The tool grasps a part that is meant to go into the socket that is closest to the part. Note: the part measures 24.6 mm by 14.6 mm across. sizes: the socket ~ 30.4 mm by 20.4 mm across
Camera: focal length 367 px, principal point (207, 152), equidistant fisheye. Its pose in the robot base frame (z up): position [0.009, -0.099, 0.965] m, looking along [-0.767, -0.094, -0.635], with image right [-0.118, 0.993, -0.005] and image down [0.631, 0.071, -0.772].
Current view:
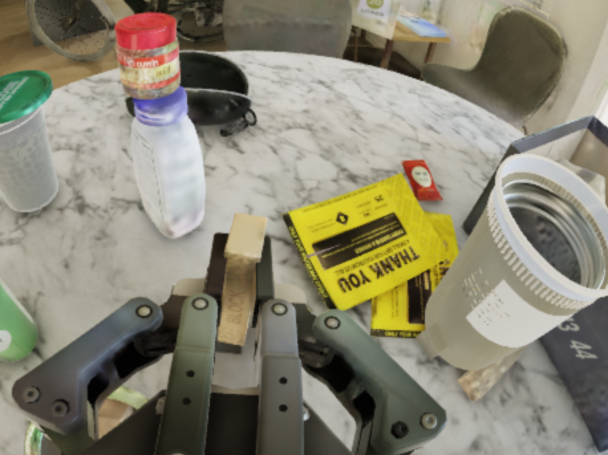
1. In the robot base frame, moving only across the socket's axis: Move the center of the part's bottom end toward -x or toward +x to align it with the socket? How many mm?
-x, 4.3 mm
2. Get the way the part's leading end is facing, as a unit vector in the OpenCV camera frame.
[-0.02, 0.84, 0.54]
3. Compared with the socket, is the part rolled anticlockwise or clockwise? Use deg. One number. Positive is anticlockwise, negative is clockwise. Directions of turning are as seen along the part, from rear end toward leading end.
-6.8
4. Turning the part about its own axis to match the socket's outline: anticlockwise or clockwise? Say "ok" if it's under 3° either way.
Anticlockwise
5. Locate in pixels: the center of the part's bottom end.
(234, 325)
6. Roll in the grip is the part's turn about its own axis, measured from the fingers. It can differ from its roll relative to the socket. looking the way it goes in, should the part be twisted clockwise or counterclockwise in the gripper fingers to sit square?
counterclockwise
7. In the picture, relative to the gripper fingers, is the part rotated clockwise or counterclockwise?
It's rotated clockwise.
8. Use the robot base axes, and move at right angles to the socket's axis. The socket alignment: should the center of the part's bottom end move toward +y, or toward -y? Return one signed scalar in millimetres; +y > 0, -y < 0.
-3.0
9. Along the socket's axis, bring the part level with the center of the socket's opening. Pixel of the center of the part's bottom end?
(232, 337)
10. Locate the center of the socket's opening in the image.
(228, 330)
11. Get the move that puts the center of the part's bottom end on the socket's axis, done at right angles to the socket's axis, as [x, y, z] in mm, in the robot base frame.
[-4.3, -3.0, 0.0]
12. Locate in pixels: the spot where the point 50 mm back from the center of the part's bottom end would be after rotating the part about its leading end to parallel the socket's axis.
(240, 282)
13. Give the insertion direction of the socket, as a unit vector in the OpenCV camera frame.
[0.00, 0.77, 0.64]
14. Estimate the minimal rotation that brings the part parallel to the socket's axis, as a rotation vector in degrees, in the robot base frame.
[0, 7, 0]
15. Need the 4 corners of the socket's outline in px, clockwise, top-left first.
(214, 307), (246, 310), (243, 354), (209, 351)
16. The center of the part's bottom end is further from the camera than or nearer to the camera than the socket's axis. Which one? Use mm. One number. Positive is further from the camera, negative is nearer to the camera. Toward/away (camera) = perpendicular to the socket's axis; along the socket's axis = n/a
-4.2
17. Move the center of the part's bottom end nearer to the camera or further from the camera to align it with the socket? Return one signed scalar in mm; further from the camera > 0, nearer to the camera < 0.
4.2
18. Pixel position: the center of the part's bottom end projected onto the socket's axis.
(229, 318)
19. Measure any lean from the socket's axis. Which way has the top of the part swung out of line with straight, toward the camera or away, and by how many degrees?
Away from the camera, 7.1°
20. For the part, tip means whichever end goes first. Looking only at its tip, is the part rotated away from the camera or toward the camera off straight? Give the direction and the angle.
Toward the camera, 7.1°
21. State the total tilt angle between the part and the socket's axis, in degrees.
7.1°
